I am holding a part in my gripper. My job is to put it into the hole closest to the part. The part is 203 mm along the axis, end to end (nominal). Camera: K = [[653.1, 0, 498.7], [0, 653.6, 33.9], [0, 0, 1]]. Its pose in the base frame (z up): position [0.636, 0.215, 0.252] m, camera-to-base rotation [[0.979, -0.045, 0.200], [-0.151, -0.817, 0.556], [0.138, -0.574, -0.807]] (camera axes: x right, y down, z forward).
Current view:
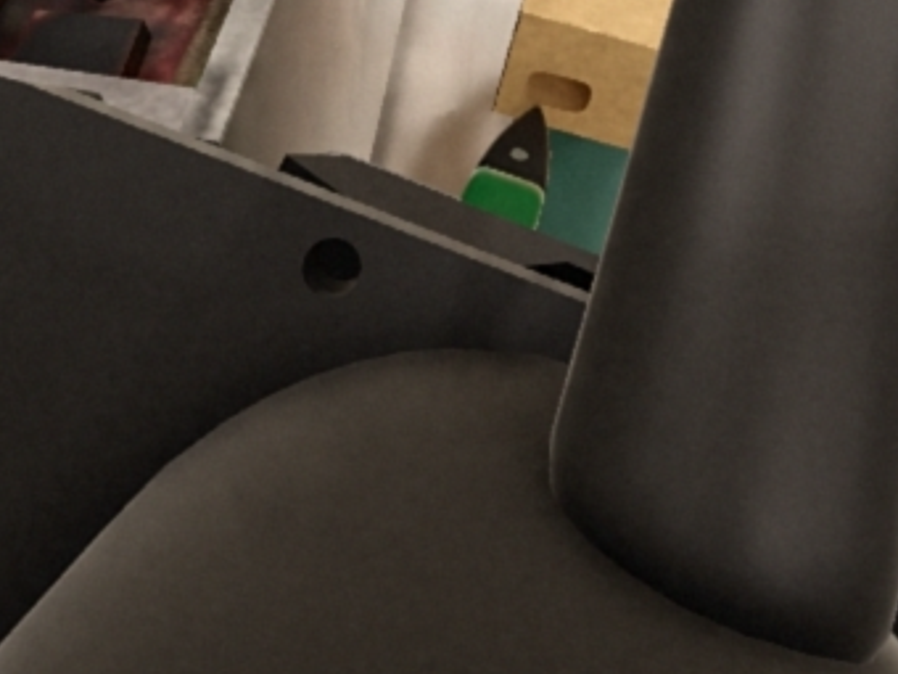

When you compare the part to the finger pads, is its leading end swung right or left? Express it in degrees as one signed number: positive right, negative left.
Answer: +4.9
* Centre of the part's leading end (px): x=538, y=109
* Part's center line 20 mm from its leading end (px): x=523, y=148
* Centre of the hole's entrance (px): x=557, y=92
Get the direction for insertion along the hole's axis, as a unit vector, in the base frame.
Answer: [0.34, 0.87, -0.36]
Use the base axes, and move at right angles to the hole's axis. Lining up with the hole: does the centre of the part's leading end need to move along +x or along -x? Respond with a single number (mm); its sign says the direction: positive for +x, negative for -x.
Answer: +5.3
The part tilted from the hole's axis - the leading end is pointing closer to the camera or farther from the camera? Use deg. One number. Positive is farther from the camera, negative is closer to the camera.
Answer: +0.7
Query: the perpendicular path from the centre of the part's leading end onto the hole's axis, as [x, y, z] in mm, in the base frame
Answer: [5.3, -0.6, 3.5]
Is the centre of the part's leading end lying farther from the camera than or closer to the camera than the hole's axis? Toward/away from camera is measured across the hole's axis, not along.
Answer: Farther
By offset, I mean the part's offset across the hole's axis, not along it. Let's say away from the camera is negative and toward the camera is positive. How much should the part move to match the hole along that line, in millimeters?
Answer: +3.1 mm
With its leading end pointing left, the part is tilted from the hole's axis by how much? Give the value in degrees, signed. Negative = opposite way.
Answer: -7.3
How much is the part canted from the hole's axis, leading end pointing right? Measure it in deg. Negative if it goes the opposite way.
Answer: +7.3
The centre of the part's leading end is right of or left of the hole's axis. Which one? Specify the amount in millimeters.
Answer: 5.6 mm left
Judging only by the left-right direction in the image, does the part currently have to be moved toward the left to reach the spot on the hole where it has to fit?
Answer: No
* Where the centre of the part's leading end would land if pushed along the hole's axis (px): x=539, y=97
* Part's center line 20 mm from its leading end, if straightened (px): x=531, y=150
